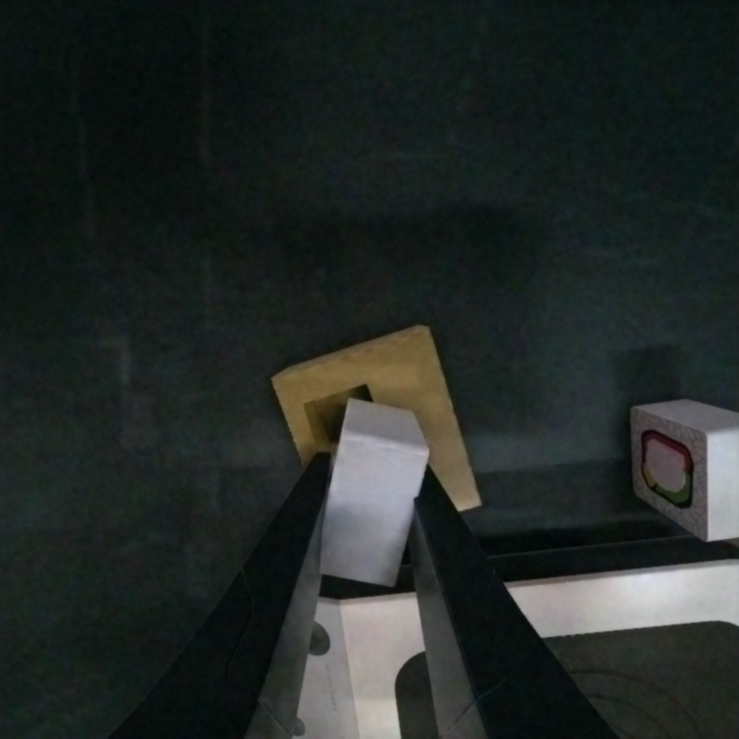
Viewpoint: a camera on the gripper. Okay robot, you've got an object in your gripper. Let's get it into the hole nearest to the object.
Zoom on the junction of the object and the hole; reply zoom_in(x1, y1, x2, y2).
zoom_in(230, 360, 490, 620)
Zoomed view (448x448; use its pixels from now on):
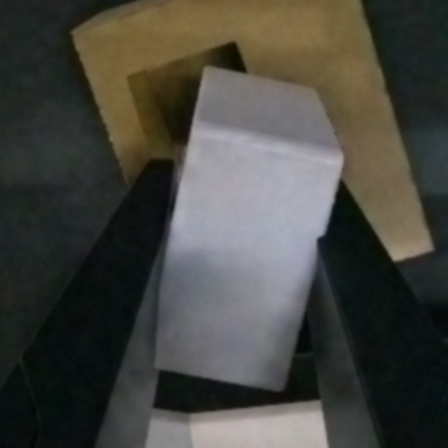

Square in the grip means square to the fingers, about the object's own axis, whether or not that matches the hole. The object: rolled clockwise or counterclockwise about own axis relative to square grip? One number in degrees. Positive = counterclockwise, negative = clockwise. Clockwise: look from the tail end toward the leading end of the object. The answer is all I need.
-12

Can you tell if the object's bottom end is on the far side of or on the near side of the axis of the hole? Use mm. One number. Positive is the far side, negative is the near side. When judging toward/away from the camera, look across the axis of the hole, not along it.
+2

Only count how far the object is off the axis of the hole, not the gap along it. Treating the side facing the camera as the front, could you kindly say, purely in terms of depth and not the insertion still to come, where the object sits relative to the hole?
Behind it

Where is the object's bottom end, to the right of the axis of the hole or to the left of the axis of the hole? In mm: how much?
Right, 5 mm

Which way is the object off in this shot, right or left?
It's off to the right.

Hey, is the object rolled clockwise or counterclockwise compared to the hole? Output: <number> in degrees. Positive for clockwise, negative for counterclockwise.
+30

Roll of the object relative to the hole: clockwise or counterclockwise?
Clockwise
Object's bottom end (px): [239, 168]
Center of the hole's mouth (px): [212, 151]
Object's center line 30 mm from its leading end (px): [239, 263]
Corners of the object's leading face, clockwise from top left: [205, 63], [315, 86], [270, 267], [165, 246]
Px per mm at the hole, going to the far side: 5.2
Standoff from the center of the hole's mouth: 1 mm
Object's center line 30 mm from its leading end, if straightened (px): [237, 260]
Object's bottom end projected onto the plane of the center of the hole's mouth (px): [239, 165]
